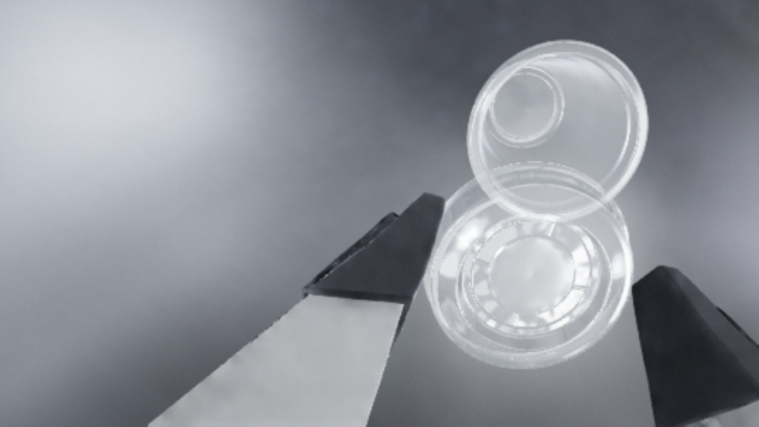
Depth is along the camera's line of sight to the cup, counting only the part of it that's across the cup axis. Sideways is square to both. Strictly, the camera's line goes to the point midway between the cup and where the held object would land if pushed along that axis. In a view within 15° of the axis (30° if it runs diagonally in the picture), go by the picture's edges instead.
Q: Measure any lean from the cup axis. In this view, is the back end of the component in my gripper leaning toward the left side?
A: Yes
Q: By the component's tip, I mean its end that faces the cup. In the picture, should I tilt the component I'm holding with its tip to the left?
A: Yes
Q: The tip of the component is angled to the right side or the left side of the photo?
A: It is angled to the right side.
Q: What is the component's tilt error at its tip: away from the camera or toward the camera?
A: The tip is off by 5° away from the camera.
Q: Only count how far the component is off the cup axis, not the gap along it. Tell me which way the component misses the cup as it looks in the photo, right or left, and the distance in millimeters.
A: Left, 23.0 millimeters
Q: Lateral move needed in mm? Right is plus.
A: 23.0 mm
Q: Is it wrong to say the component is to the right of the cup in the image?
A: Yes
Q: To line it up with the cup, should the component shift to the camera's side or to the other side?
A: the camera's side
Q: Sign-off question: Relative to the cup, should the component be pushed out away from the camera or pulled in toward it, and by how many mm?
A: In toward the camera, 17.2 mm
